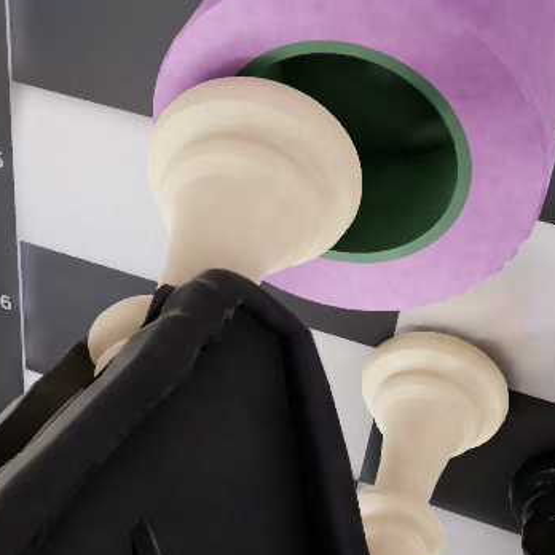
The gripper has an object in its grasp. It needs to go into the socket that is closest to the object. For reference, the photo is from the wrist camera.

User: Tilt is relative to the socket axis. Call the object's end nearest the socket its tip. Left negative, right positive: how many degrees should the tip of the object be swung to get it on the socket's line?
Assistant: 4°
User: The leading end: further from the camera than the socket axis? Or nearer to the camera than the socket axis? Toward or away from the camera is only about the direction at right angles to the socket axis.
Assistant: further
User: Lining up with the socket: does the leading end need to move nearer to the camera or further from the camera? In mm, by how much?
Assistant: 5 mm nearer
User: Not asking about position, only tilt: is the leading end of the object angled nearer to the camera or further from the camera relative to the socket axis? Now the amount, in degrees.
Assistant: 1° nearer
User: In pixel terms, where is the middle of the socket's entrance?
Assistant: (337, 158)
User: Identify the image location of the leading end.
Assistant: (257, 163)
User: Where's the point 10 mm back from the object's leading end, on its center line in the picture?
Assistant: (233, 218)
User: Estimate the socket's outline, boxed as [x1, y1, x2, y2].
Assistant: [225, 53, 457, 252]
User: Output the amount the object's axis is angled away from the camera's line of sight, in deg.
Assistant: 41
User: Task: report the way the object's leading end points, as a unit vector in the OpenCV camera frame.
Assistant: [0.33, -0.66, 0.68]
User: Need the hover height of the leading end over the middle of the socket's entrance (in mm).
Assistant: 2
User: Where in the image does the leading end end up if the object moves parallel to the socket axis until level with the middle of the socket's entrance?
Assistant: (261, 155)
